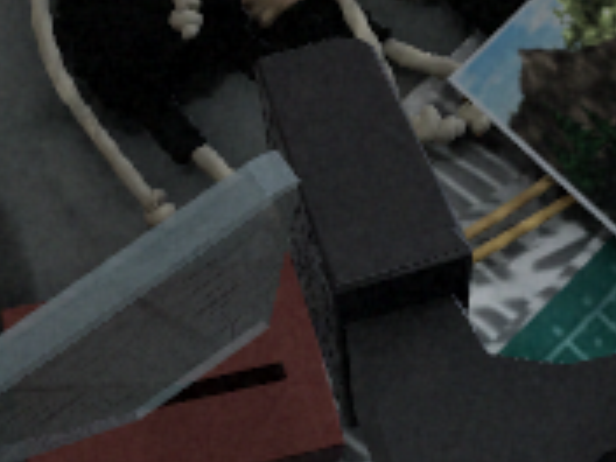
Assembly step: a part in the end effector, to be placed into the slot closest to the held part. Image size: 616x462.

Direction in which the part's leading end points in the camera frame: [-0.03, 0.31, 0.95]
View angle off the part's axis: 3°
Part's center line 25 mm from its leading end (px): (194, 369)
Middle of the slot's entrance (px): (204, 388)
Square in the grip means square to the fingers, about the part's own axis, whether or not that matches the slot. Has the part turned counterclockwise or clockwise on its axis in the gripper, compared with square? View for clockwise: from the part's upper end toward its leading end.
Counterclockwise
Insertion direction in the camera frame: [-0.03, 0.52, 0.86]
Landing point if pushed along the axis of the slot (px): (203, 376)
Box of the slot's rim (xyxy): [122, 361, 287, 414]
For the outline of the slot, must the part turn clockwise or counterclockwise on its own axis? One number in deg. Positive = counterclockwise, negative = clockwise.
-23
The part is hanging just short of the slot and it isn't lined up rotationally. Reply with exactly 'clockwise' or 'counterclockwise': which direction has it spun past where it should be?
counterclockwise
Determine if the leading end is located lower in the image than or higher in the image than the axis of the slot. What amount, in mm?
2.4 mm higher
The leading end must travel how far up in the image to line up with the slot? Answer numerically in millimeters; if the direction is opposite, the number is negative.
-2.4
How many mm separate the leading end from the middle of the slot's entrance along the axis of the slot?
Can't tell exactly from nearly end-on: probably 2 to 25 mm. A side view would help.
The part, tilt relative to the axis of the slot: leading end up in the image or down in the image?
Up
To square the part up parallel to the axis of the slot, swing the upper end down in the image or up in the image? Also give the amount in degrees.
13° up
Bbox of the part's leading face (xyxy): [137, 321, 266, 417]
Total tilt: 13°
